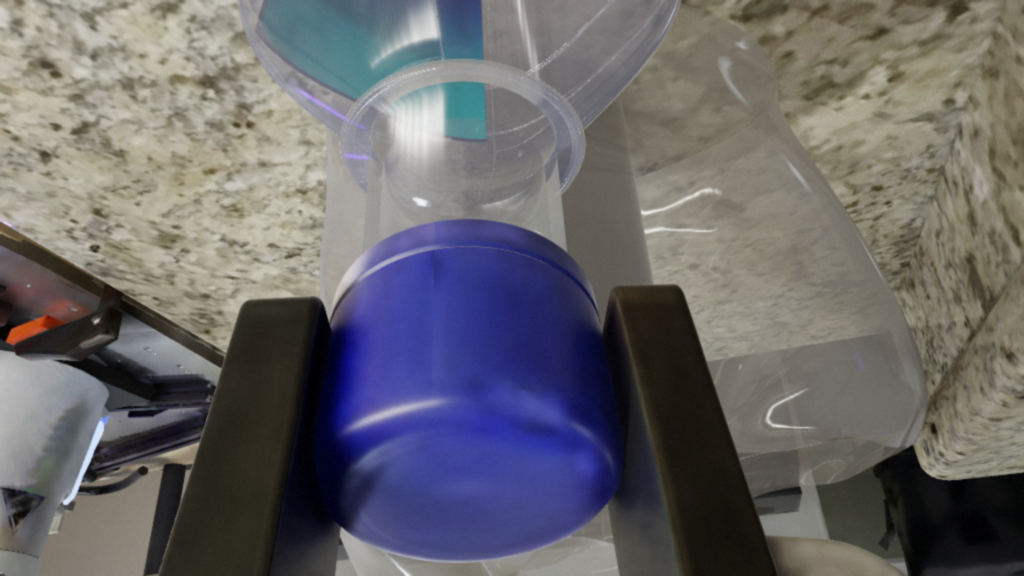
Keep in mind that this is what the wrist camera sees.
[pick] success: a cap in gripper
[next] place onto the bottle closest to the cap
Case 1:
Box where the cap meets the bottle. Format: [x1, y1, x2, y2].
[300, 90, 780, 570]
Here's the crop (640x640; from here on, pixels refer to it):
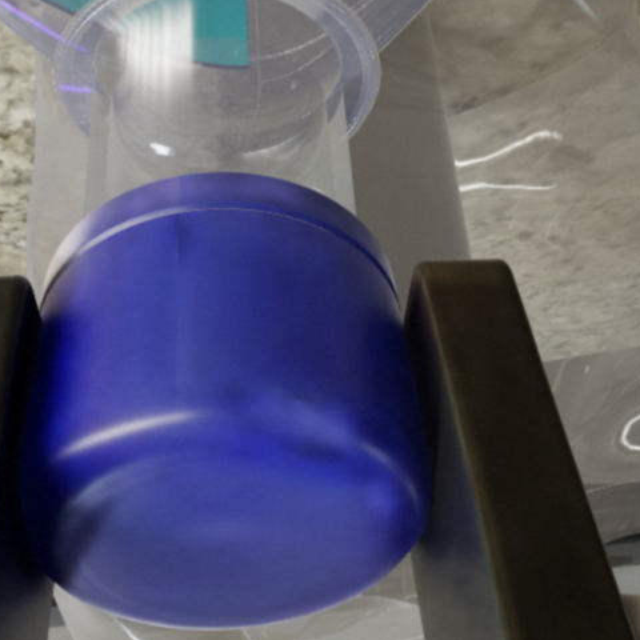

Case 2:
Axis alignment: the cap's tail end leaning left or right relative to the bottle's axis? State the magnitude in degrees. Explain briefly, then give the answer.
Leading end at (221, 309)
20 mm back along its center line: (226, 506)
If it were straight, that would be at (225, 538)
The difference has a component of 1.6 px right
At about 13.37 px/mm, that's 1.6 / 13.37 = 0.1 mm
Its tail end leans asin(0.1 / 20) = 0° that way
Answer: 0 degrees

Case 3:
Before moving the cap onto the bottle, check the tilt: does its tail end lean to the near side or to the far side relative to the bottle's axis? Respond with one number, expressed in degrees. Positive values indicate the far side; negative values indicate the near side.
-17

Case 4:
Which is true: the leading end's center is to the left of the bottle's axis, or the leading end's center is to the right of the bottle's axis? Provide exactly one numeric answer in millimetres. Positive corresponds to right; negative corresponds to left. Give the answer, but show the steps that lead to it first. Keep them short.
Leading end at (221, 309), bottle at (221, 249)
Gap along the axis ≈ 6.1 mm
Pushed straight on, it lands at (220, 250)
Its miss has a component of 0.8 px left
Scale that way ≈ 10.89 px/mm
Offset = 0.8 / 10.89 = 0.1 mm
Answer: -0.1

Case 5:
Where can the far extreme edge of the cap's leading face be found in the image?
(223, 416)

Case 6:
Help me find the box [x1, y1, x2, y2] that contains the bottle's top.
[80, 169, 358, 312]

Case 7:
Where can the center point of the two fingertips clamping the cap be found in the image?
(222, 351)

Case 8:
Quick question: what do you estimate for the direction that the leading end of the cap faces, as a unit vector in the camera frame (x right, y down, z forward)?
[-0.07, -0.68, 0.73]

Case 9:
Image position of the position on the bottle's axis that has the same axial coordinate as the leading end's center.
(222, 308)

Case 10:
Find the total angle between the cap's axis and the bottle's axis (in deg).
17
